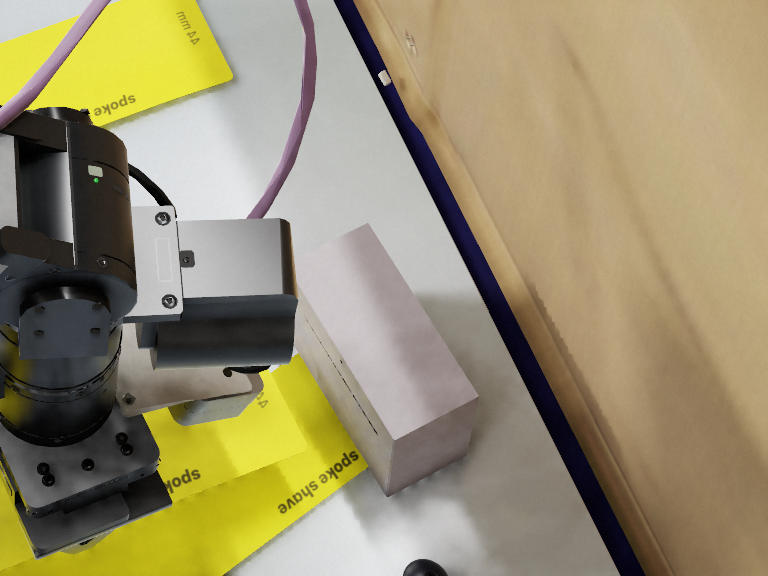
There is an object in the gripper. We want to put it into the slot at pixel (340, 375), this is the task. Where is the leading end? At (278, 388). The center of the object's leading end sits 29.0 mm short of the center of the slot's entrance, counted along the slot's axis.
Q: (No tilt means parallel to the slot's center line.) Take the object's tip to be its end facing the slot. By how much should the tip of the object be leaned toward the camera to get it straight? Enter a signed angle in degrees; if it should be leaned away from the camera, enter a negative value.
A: 5°

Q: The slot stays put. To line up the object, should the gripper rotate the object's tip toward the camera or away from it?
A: Rotate the tip 5° toward the camera.

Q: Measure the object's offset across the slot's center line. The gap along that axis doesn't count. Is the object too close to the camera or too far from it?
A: Too far

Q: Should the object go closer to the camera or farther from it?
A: Closer

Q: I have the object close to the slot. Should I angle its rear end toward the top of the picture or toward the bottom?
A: Bottom
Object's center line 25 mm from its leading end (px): (234, 405)
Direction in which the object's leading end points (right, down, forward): [0.88, -0.33, 0.34]
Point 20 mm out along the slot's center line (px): (306, 392)
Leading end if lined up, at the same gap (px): (290, 400)
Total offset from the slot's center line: 17.2 mm
